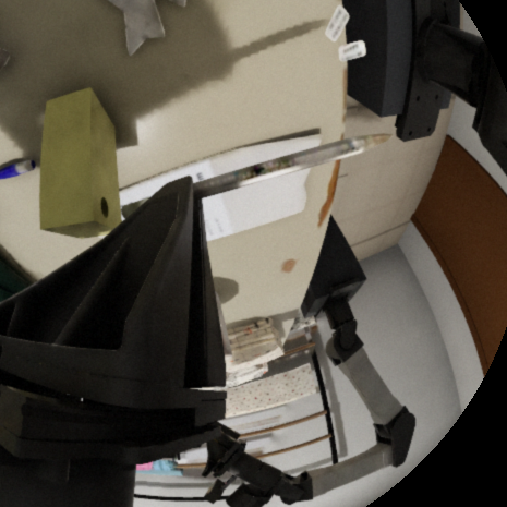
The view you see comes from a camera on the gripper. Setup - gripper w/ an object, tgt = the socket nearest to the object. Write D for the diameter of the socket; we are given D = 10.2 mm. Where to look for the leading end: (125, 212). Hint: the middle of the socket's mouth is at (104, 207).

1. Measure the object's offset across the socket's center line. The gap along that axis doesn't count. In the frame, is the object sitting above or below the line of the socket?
Below
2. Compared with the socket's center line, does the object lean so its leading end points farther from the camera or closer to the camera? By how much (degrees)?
farther, 20 deg
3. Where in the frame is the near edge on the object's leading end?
(121, 213)
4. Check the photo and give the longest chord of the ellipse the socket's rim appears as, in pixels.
21 px
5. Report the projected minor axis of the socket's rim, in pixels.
7 px
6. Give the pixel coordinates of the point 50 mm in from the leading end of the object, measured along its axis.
(226, 182)
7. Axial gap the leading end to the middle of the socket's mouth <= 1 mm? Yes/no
no
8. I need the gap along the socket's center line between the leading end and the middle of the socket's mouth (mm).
10 mm
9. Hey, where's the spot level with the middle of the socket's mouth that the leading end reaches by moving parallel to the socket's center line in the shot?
(106, 215)
